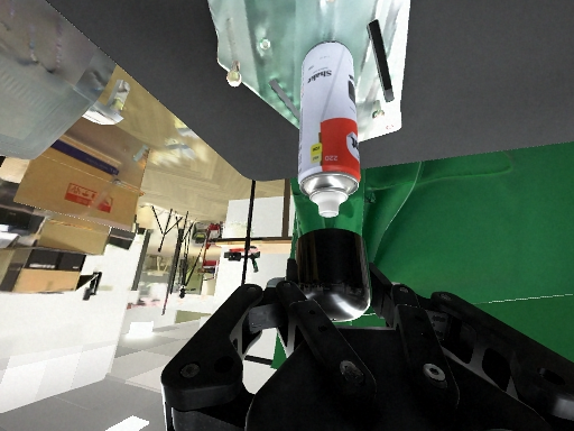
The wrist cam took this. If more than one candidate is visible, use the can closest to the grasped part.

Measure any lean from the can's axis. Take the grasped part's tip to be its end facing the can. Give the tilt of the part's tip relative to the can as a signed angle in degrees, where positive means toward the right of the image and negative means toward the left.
-2°
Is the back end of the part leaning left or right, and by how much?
Right, 2°
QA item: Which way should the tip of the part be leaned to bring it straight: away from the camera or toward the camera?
The tip should be leaned 17° toward the camera.
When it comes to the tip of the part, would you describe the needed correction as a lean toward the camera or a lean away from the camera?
Toward
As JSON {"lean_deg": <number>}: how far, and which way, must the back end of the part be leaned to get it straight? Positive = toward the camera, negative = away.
{"lean_deg": -17}
